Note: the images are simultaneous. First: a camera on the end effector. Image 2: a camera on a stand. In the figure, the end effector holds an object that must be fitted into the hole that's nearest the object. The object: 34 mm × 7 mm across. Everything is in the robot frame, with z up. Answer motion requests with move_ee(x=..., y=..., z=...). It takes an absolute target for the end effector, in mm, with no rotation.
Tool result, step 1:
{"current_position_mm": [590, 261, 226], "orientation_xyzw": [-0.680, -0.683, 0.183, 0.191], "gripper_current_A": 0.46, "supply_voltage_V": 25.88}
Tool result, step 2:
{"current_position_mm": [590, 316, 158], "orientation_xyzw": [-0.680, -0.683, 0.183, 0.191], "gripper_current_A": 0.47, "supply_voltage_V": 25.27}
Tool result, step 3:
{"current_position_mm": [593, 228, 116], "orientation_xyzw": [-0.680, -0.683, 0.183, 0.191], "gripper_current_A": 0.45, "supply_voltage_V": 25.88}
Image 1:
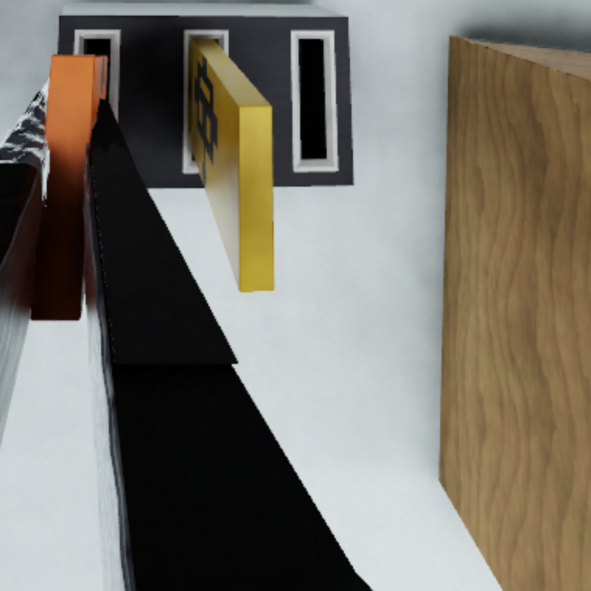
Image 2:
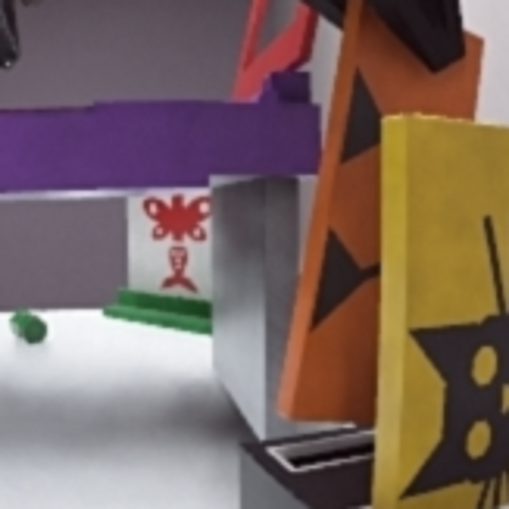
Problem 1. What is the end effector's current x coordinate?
593 mm

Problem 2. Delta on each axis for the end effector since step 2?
[3, -88, -42]
